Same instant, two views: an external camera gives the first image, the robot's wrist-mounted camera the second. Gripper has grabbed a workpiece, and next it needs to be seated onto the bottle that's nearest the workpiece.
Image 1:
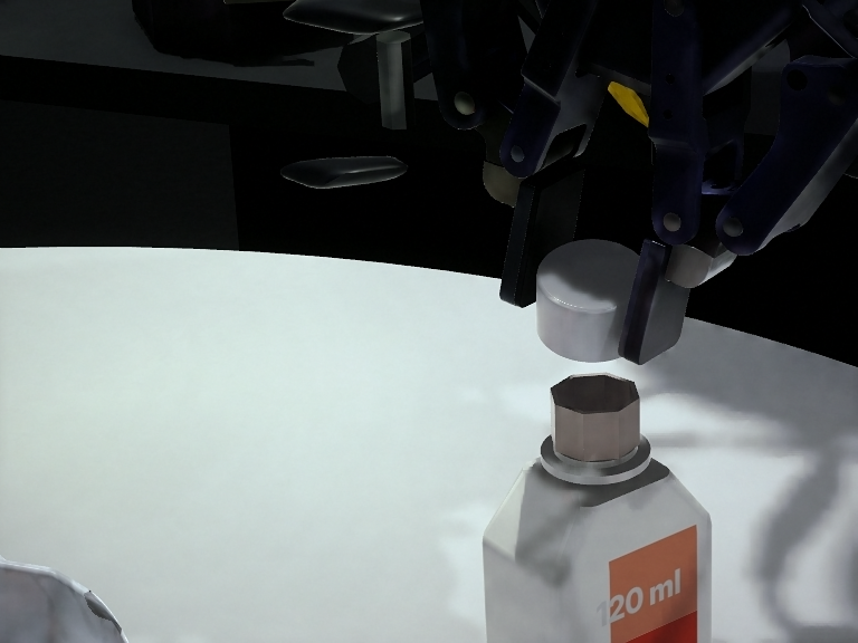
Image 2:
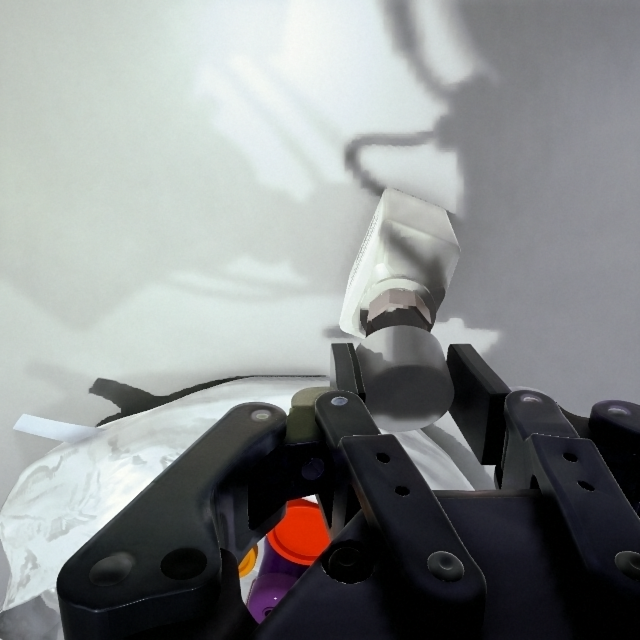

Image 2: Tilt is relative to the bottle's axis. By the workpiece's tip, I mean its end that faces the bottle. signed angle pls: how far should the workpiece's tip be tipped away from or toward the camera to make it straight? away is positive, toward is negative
+13°

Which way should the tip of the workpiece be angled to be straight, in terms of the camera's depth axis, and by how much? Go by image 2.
Away from the camera, 13°

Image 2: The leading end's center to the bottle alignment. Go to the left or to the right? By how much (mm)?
0 mm

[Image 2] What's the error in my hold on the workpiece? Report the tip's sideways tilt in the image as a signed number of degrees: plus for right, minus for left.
-8°

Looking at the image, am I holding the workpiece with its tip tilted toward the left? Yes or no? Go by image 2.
Yes
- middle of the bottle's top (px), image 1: (594, 392)
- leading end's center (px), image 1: (592, 324)
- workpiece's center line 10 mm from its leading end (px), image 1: (592, 296)
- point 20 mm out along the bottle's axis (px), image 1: (593, 327)
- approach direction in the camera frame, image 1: [0.04, 0.89, 0.45]
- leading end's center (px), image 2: (397, 361)
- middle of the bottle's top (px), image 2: (397, 333)
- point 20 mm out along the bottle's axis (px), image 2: (398, 361)
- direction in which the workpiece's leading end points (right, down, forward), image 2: [-0.03, -0.61, 0.79]
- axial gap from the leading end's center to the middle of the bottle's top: 21 mm
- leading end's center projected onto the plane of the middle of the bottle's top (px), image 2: (396, 333)
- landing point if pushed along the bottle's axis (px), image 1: (593, 391)
